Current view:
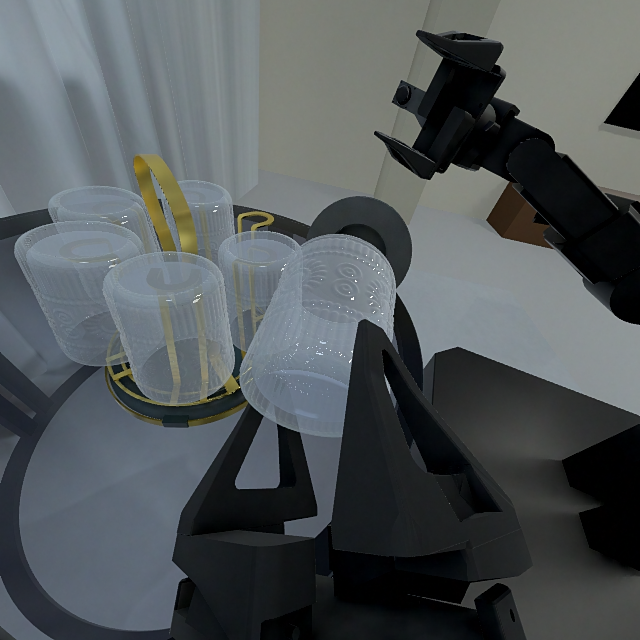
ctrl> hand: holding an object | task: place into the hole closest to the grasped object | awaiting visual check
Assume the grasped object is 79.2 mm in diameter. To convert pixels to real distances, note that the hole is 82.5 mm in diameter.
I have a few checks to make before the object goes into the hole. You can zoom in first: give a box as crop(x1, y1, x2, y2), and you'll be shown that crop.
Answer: crop(210, 110, 570, 470)
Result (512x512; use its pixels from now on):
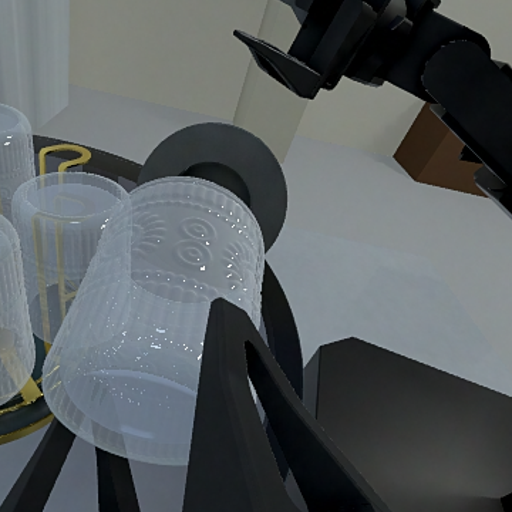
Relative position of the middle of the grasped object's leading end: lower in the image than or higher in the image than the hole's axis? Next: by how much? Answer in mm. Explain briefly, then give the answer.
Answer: Leading end at (182, 249), hole at (207, 206)
Gap along the axis ≈ 190.6 mm
Pushed straight in, it lands at (218, 194)
Its miss has a component of 12.3 px up in the image
Scale that way ≈ 1.05 px/mm
Offset = 12.3 / 1.05 = 11.7 mm
Answer: Higher, 11.7 mm
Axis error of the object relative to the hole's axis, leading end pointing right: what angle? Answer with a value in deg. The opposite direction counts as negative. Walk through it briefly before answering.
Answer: Leading end at (182, 249)
50 mm back along its center line: (165, 319)
If it were straight, that would be at (159, 284)
The difference has a component of 4.8 px right
At about 2.45 px/mm, that's 4.8 / 2.45 = 2.0 mm
Its tail end leans asin(2.0 / 50) = 2° that way, so its leading end points left
Answer: -2
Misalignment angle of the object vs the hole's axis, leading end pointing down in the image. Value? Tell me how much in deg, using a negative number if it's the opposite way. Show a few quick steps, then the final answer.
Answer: Leading end at (182, 249)
50 mm back along its center line: (165, 319)
If it were straight, that would be at (159, 284)
The difference has a component of 37.5 px down in the image
At about 2.28 px/mm, that's 37.5 / 2.28 = 16.4 mm
Its tail end leans asin(16.4 / 50) = 19° that way, so its leading end points up in the image
Answer: -19
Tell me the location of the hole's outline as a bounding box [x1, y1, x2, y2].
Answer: [166, 161, 250, 247]
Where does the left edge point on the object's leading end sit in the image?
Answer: (109, 245)
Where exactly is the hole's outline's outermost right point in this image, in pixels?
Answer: (250, 208)
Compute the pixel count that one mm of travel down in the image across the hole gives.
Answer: 1.0
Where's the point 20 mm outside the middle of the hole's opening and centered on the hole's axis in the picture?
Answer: (204, 210)
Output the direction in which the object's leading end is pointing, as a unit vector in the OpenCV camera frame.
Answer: [0.19, -0.68, 0.71]
